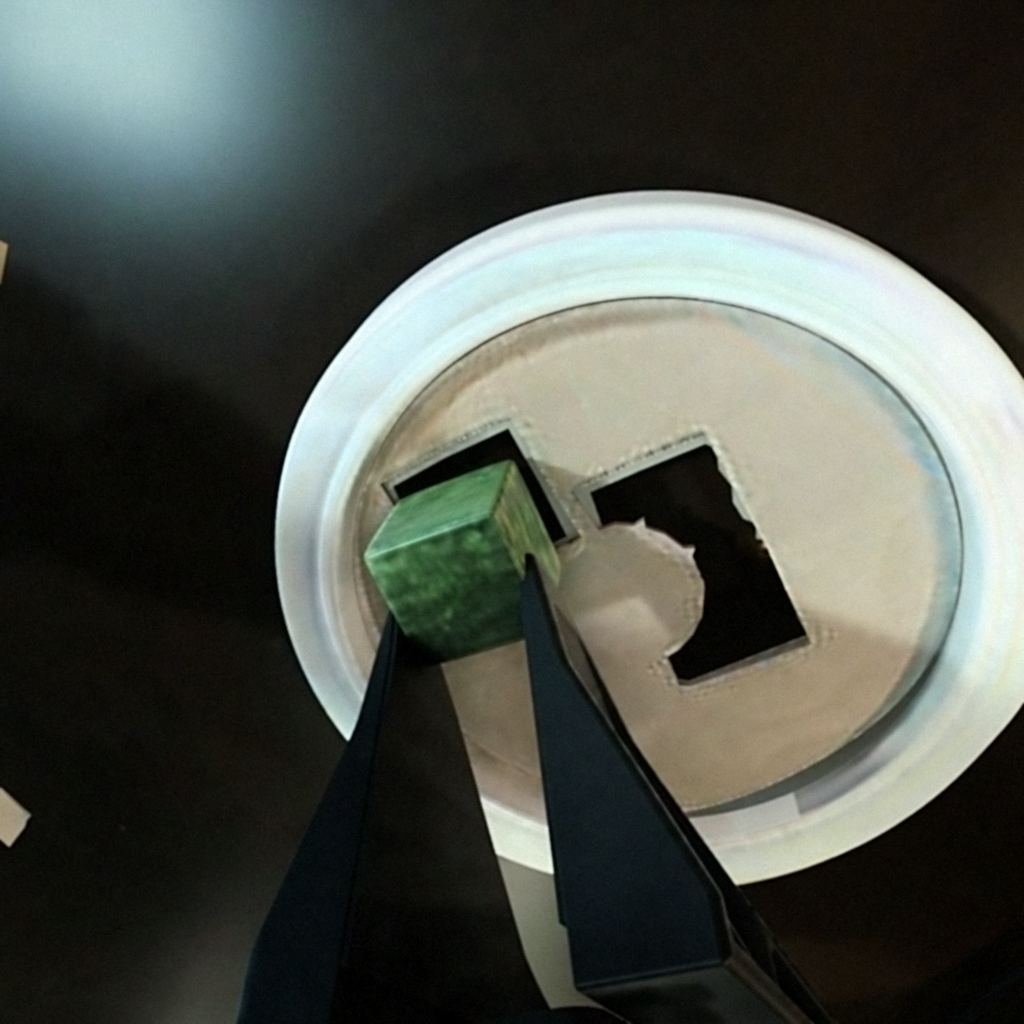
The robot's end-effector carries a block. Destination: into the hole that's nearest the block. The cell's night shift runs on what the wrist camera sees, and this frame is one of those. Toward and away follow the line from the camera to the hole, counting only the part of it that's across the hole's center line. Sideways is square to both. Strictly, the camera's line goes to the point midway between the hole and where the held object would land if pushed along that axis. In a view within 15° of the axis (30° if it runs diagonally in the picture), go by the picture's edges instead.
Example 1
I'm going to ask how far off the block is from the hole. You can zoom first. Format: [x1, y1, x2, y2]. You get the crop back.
[270, 410, 640, 780]
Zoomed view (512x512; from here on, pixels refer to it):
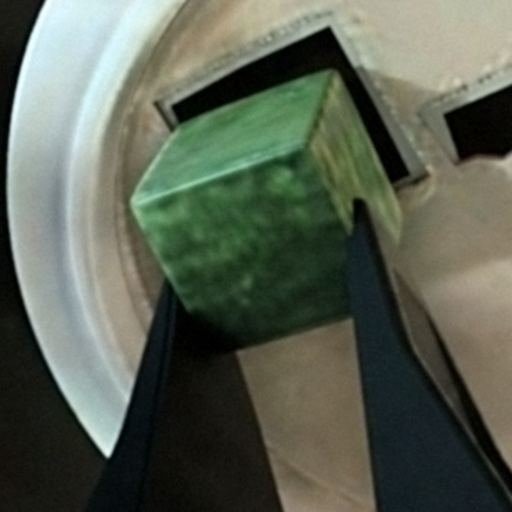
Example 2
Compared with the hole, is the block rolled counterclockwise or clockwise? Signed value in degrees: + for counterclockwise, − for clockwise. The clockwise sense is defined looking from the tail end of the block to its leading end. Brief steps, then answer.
Across its leading end, its midline runs from (215, 193) to (372, 140)
Matched to the hole, that would run from (220, 202) to (367, 130)
So it's rolled about 7° clockwise
Answer: -7
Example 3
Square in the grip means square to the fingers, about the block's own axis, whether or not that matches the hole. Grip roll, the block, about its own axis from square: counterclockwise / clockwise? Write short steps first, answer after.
Across its leading end, its midline runs from (215, 193) to (372, 140)
Square in the fingers, that would run from (216, 196) to (370, 137)
So it's rolled about 2° clockwise
Answer: Clockwise
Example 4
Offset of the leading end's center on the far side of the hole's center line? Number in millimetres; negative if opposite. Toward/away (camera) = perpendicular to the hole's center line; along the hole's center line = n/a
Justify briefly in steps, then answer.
Leading end at (292, 167), hole at (288, 140)
Gap along the axis ≈ 3.4 mm
Pushed straight in, it lands at (295, 159)
Its miss has a component of 14.9 px away from the camera
Scale that way ≈ 5.18 px/mm
Offset = 14.9 / 5.18 = 2.9 mm
Answer: 2.9
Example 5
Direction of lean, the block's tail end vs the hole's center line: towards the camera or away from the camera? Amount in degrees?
0°
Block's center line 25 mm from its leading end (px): (263, 241)
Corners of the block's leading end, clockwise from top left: (177, 121), (337, 62), (405, 213), (251, 262)
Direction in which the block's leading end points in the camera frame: [0.13, -0.41, 0.90]
